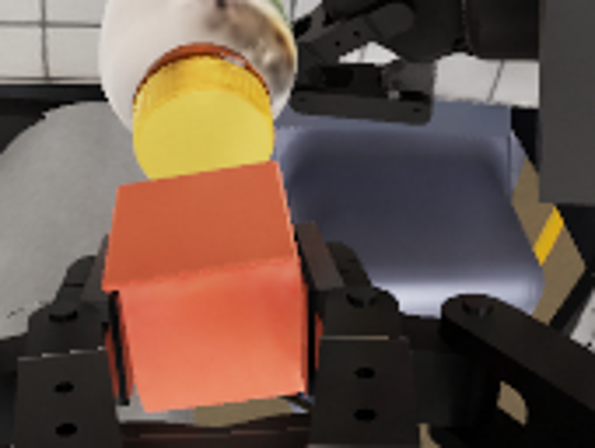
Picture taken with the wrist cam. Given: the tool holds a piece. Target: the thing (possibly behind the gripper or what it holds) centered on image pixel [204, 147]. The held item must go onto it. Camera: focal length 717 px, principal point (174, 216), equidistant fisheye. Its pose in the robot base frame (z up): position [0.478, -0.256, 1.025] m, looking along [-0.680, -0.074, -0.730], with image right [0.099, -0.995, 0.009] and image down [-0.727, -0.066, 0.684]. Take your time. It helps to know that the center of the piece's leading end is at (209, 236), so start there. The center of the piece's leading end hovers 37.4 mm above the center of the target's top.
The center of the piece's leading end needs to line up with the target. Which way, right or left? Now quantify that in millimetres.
0 mm
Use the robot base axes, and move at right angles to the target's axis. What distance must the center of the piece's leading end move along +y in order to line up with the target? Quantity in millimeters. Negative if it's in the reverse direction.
-1
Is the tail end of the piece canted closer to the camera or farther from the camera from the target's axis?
Closer
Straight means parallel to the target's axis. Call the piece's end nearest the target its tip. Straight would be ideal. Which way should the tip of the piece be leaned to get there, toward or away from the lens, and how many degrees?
Toward the lens, 9°
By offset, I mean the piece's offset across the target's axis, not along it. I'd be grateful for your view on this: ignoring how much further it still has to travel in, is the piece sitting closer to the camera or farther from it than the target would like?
closer
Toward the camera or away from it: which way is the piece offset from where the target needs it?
Toward
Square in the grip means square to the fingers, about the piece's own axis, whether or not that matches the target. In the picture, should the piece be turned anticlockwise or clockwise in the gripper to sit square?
clockwise
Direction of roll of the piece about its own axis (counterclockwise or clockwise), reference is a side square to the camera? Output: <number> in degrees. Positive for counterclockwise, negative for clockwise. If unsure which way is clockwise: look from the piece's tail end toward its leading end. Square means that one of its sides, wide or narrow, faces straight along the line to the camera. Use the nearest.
+8
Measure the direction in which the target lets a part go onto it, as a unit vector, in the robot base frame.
[0.00, 0.00, -1.00]
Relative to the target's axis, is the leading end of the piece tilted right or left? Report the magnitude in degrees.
Right, 1°
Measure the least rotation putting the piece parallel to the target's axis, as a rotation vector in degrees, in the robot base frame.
[2, -9, 0]
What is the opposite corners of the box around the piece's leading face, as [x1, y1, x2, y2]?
[115, 157, 294, 305]
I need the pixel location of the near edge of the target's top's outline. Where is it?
(200, 89)
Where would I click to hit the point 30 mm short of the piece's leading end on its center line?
(213, 327)
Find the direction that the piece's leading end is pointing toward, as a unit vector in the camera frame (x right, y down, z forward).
[0.01, -0.56, 0.83]
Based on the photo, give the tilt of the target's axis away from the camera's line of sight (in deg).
38°
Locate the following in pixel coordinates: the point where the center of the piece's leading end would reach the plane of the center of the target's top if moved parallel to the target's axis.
(203, 137)
